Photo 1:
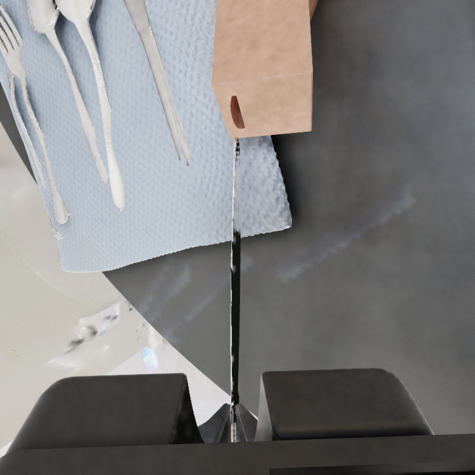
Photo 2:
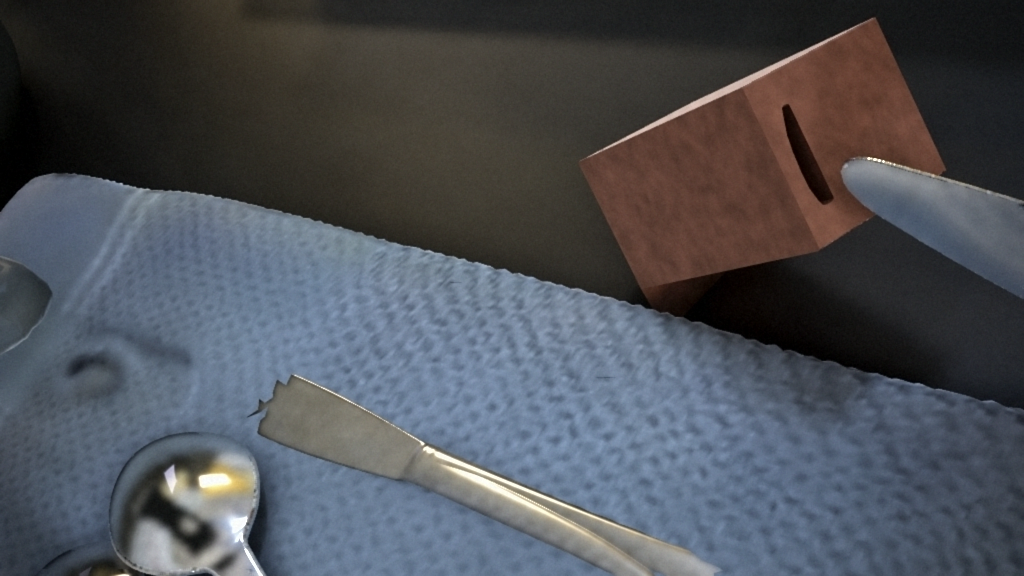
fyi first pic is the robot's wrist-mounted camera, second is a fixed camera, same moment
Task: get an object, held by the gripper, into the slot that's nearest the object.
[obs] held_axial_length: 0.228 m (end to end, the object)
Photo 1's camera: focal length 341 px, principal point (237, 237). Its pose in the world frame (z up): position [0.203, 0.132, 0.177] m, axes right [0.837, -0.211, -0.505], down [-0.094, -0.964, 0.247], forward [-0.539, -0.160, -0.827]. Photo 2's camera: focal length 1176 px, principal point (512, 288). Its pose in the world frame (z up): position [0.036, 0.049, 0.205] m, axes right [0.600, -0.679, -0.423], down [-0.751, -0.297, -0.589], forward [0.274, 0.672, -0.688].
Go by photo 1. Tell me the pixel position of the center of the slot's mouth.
(236, 113)

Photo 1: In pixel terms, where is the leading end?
(236, 137)

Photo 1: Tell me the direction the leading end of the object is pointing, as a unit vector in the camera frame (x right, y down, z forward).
[0.02, -0.98, -0.21]

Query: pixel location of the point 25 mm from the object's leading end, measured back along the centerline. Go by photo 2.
(961, 225)

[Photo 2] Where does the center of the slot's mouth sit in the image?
(803, 155)

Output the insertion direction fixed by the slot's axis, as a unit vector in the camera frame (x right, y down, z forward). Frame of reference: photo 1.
[0.03, -0.94, 0.33]

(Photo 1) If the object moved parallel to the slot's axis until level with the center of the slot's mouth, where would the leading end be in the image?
(237, 120)

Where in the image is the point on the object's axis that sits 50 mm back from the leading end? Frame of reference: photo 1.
(234, 263)

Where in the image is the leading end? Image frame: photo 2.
(841, 170)

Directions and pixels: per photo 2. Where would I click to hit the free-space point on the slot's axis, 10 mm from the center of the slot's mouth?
(842, 143)

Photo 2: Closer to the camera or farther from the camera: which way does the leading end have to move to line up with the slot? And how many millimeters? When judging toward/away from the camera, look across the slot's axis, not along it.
closer, 0.4 mm

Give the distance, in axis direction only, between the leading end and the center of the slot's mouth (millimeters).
7.5 mm

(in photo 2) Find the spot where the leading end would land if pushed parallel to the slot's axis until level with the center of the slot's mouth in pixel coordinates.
(813, 179)

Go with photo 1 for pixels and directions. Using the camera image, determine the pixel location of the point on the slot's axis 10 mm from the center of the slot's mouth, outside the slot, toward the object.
(235, 135)

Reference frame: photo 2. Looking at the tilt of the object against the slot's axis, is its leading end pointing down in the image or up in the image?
up

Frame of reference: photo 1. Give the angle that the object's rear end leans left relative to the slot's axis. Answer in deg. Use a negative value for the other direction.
-1

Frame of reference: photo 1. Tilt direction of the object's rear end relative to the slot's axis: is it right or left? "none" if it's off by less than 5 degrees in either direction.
none
